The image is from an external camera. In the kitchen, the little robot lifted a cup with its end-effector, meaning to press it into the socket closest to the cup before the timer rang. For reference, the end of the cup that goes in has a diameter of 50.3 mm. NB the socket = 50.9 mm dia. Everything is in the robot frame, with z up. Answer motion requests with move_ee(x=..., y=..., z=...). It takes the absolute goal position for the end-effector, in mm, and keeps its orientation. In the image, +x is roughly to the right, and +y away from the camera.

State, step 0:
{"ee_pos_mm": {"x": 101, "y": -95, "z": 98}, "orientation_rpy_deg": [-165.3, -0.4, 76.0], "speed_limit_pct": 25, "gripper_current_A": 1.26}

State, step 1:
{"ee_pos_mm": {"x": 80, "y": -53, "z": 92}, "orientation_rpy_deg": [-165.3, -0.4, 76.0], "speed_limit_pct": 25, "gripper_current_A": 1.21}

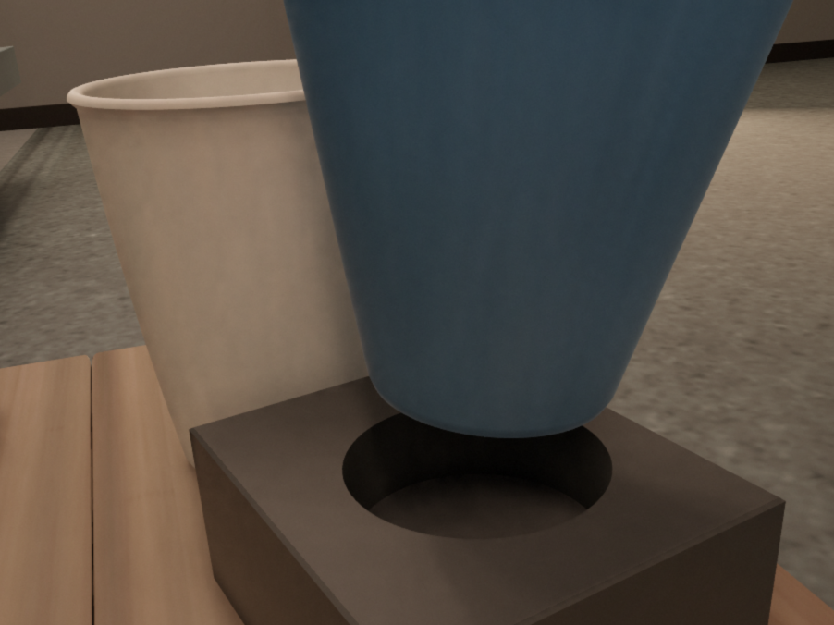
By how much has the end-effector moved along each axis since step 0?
{"x": -21, "y": 42, "z": -6}
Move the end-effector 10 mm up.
move_ee(x=80, y=-53, z=102)
